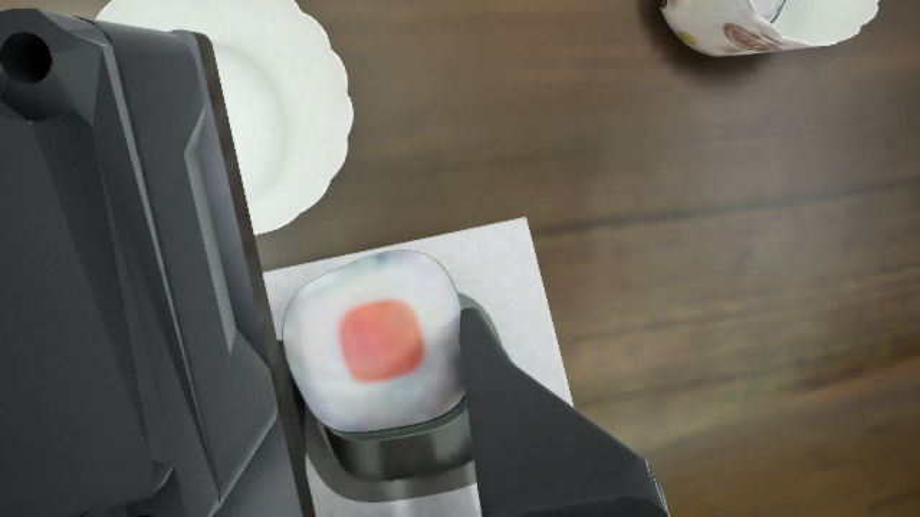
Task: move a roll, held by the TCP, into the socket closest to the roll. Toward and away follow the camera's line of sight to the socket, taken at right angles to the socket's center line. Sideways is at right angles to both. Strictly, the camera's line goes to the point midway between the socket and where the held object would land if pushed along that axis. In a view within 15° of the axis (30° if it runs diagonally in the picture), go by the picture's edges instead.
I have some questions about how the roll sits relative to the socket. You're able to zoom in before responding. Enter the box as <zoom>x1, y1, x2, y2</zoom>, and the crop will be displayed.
<zoom>170, 117, 570, 517</zoom>
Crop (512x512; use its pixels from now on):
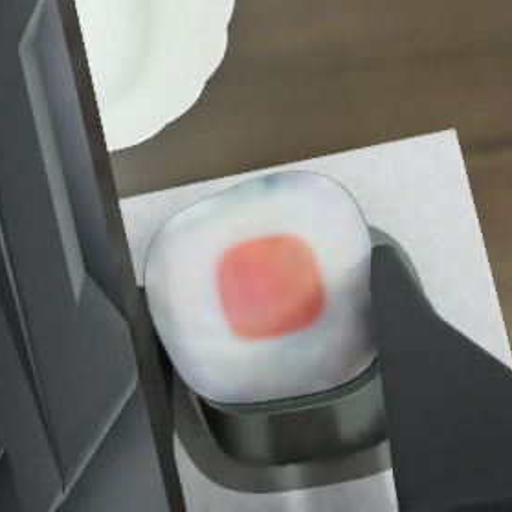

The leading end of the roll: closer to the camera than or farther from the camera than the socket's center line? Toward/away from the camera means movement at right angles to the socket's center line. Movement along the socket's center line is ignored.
farther

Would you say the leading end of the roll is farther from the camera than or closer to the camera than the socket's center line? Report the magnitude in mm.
2 mm farther

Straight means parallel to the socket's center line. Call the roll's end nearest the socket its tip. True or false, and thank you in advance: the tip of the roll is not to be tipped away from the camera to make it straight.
True

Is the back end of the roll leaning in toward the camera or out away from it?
toward
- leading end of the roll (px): (280, 304)
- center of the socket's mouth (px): (303, 353)
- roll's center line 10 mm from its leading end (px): (271, 291)
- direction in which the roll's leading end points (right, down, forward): [0.05, 0.29, 0.96]
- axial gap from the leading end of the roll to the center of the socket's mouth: 17 mm
